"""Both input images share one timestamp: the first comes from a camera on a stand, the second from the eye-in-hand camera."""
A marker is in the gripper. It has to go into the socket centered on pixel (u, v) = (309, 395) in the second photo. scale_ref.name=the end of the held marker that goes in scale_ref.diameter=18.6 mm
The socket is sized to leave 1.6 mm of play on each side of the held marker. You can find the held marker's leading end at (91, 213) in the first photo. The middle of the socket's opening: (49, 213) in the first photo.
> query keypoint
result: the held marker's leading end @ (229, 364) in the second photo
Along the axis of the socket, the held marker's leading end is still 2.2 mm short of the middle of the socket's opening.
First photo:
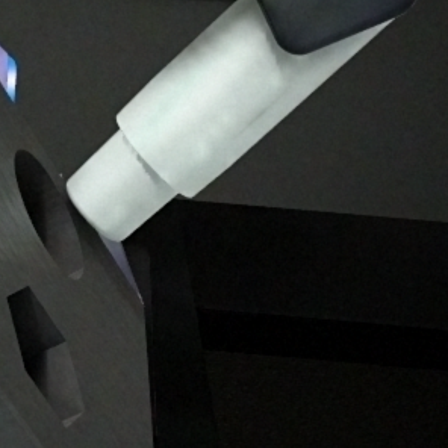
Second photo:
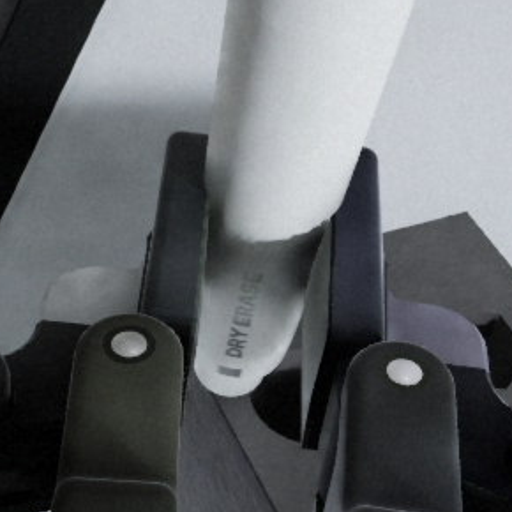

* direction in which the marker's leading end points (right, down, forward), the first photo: [-0.71, 0.66, 0.23]
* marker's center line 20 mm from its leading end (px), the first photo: (181, 131)

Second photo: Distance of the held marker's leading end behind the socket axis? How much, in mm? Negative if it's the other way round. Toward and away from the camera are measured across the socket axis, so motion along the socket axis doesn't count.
1

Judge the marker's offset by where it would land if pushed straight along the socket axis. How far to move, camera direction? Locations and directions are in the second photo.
1 mm toward the camera.
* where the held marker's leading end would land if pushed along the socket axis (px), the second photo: (227, 371)

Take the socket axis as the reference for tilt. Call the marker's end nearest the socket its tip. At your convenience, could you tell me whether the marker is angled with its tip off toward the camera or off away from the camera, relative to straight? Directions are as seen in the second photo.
Away

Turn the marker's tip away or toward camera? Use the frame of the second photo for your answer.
toward
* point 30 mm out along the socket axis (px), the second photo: (340, 282)
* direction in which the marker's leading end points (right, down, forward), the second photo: [-0.02, 0.41, 0.91]
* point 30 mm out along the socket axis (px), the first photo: (225, 131)
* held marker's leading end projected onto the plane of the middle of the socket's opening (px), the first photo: (79, 219)

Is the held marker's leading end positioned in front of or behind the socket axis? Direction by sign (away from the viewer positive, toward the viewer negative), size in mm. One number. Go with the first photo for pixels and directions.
15
